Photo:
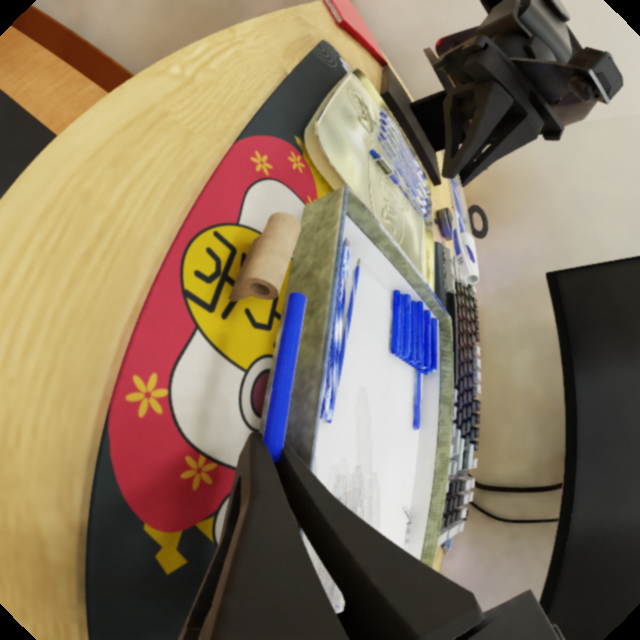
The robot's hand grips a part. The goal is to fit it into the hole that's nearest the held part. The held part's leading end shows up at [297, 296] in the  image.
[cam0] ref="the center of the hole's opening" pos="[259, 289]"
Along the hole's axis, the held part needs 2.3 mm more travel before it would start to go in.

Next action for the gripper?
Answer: Swing the part's back end 5° to the left and 3° toward the viewer, pivoting on its leading end. Shift the part 14.0 mm to the left and 7.6 mm away from the viewer. Then slide it straight in.
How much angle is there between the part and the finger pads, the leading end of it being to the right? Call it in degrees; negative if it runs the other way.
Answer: -1
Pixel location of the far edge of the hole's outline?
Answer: [258, 294]
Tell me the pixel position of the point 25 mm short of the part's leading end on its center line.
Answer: [285, 365]
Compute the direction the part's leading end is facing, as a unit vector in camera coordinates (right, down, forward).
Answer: [0.13, -0.91, 0.39]
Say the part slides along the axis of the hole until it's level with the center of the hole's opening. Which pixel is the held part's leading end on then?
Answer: [299, 291]
